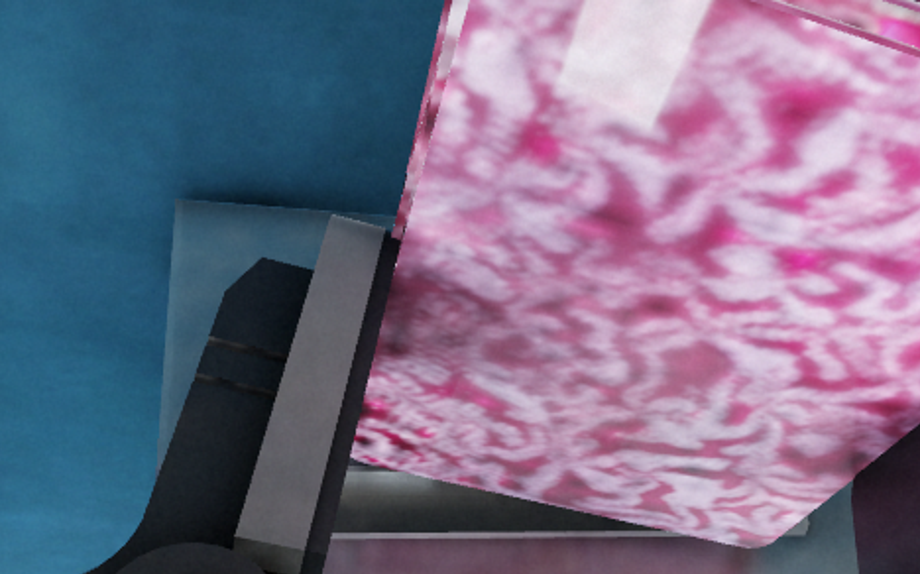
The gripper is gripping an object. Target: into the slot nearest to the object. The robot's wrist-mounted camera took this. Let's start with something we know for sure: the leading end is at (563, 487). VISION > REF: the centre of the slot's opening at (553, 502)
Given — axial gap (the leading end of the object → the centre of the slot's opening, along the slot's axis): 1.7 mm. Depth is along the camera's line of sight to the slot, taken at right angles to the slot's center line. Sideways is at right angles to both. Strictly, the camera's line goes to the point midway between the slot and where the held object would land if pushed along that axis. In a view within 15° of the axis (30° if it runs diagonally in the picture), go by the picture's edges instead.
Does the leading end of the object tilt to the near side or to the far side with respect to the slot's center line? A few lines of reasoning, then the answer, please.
Leading end at (563, 487)
50 mm back along its center line: (698, 294)
If it were straight, that would be at (686, 237)
The difference has a component of 42.1 px to the near side
At about 7.3 px/mm, that's 42.1 / 7.3 = 5.8 mm
Its tail end leans asin(5.8 / 50) = 7° that way, so its leading end points to the far side
Answer: Far side

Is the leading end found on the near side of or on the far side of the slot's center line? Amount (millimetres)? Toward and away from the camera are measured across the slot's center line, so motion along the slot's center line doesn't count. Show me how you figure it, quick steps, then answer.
Leading end at (563, 487), slot at (553, 502)
Gap along the axis ≈ 1.7 mm
Pushed straight in, it lands at (560, 493)
Its miss has a component of 10.6 px to the far side
Scale that way ≈ 6.41 px/mm
Offset = 10.6 / 6.41 = 1.7 mm
Answer: Far side, 1.7 mm

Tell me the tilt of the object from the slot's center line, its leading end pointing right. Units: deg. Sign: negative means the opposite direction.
-4

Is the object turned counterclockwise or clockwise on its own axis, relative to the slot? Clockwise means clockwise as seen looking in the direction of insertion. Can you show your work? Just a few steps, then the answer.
Across its leading end, its midline runs from (355, 441) to (756, 529)
Matched to the slot, that would run from (350, 485) to (753, 488)
So it's rolled about 13° clockwise
Answer: Clockwise

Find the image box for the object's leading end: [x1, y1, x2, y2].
[350, 421, 757, 550]

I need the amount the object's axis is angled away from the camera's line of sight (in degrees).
27°

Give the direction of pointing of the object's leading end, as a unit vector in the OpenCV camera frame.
[-0.30, 0.44, 0.85]

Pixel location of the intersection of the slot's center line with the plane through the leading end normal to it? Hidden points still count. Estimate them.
(556, 495)
